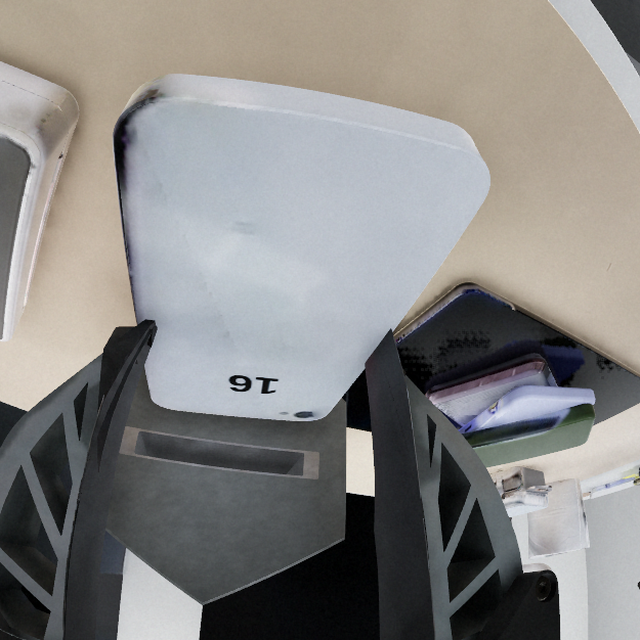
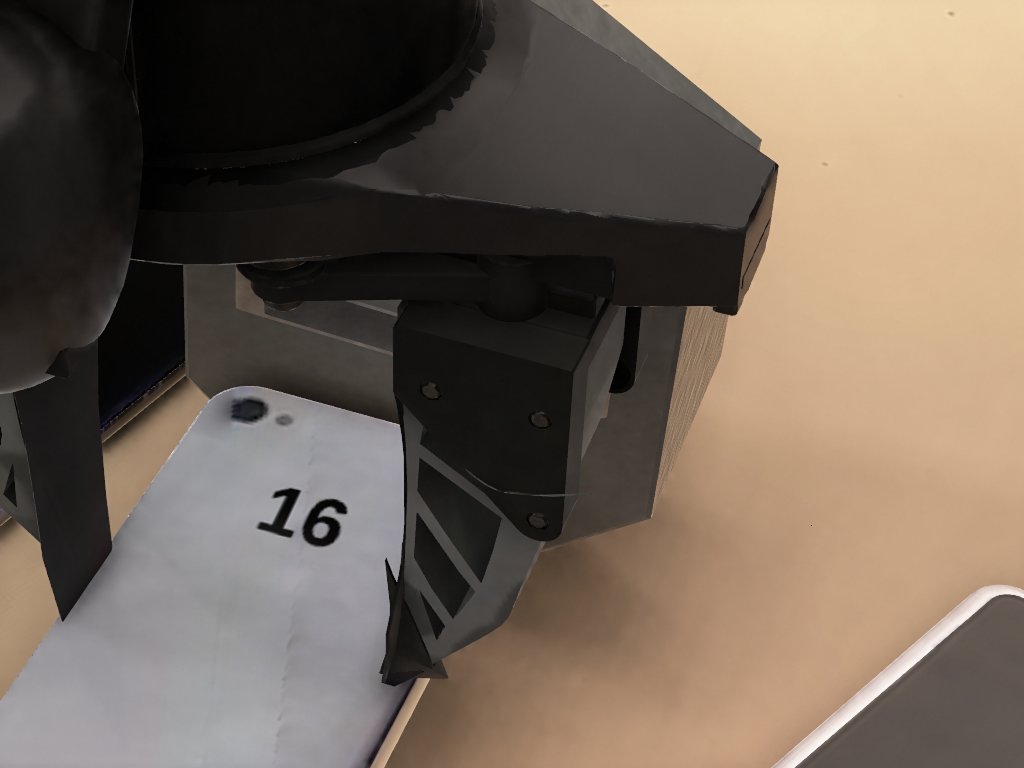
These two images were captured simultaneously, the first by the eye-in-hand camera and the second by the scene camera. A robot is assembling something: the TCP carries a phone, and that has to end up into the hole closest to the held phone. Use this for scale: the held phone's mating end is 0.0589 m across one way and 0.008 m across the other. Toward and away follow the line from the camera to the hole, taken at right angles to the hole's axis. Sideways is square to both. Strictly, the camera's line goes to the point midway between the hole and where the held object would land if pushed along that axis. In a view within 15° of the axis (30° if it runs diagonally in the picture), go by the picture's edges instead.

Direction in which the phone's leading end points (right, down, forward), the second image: [0.34, -0.62, 0.71]
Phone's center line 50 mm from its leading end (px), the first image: (258, 333)
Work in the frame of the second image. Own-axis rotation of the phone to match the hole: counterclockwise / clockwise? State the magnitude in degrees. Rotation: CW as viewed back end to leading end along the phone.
Clockwise, 3°
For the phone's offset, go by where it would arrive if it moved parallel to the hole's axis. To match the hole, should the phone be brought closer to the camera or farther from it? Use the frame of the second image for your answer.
Closer
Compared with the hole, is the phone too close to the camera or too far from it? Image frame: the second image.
Too far
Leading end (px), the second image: (375, 432)
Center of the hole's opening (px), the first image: (220, 455)
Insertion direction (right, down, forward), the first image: [-0.13, 0.57, 0.81]
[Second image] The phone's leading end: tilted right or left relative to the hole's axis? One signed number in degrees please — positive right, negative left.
+1
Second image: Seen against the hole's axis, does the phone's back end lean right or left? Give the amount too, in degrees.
Left, 1°
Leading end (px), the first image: (238, 406)
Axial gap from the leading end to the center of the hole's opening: 9.2 mm
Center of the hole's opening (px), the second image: (419, 342)
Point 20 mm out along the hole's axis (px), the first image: (223, 438)
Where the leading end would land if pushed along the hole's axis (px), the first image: (236, 415)
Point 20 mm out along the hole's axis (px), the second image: (378, 414)
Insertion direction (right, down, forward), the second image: [0.33, -0.63, 0.70]
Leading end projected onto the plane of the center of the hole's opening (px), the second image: (394, 399)
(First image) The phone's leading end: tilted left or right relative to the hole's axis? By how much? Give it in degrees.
Left, 1°
